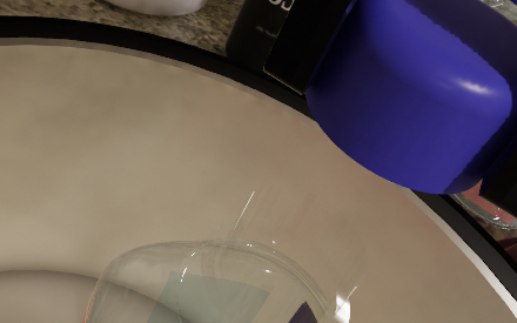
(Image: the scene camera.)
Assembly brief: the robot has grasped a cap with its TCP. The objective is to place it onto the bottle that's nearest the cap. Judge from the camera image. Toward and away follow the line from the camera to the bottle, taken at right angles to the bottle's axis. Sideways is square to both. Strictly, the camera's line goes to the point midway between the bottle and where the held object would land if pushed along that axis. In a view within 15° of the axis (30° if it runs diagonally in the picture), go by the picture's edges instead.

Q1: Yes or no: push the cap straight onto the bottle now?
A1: No. Swing the cap's top 5° away from the camera, pivoting on its bottom. Shift the cap 1.8 mm left and 1.4 mm towards the camera. Then guide it straight on.
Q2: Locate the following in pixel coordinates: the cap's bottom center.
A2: [393, 119]
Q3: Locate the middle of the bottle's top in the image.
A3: [304, 235]
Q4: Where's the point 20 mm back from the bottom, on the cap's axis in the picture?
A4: [459, 23]
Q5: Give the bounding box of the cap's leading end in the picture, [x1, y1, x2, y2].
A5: [304, 58, 484, 196]
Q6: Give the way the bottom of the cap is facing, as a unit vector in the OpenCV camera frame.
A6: [-0.26, 0.75, 0.61]
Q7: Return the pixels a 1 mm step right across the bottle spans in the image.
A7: 5.5
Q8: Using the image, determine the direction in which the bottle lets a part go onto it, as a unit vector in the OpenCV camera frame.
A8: [-0.29, 0.78, 0.55]
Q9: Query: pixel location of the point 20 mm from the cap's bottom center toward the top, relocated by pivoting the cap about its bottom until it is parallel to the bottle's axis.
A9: [460, 19]
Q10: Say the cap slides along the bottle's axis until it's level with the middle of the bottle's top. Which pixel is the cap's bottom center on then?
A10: [315, 236]
